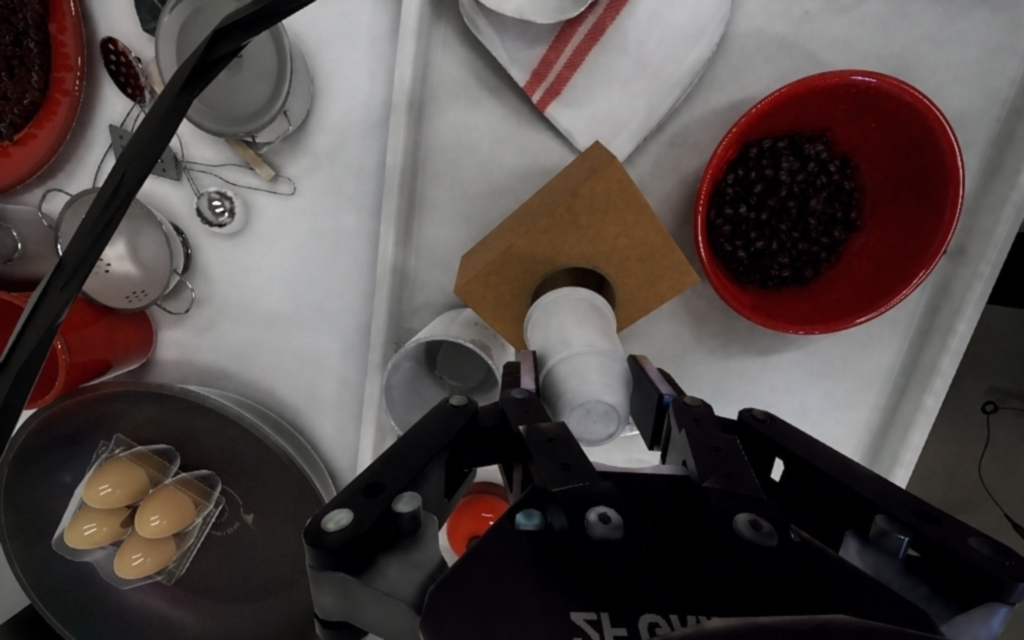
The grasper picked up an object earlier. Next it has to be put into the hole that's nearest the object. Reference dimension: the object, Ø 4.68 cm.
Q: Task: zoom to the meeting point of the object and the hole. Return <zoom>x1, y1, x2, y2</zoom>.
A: <zoom>370, 230, 680, 540</zoom>
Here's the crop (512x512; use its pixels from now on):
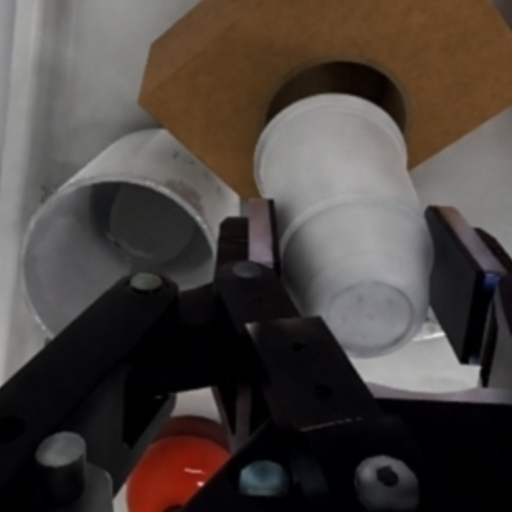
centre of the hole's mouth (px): (334, 125)
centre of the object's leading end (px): (329, 162)
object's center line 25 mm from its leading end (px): (339, 204)
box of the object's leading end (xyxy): [253, 92, 405, 226]
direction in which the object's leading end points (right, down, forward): [0.02, -0.44, 0.90]
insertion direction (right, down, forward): [-0.01, -0.55, 0.84]
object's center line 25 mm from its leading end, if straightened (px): (340, 213)
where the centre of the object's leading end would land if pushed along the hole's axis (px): (318, 116)
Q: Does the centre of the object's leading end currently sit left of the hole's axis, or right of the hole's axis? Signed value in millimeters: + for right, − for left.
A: -4.7
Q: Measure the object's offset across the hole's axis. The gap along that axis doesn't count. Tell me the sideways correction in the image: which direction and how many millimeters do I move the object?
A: Right, 4.7 mm
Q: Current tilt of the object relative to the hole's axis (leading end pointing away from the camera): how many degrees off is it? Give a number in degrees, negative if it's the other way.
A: 7
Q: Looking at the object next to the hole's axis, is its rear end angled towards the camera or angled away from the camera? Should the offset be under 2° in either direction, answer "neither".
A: towards
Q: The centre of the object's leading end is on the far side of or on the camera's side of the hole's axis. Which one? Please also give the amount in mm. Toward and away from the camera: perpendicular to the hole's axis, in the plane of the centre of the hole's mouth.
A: 5.2 mm to the camera's side
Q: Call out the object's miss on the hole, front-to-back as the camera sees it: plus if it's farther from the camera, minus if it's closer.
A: -5.2 mm
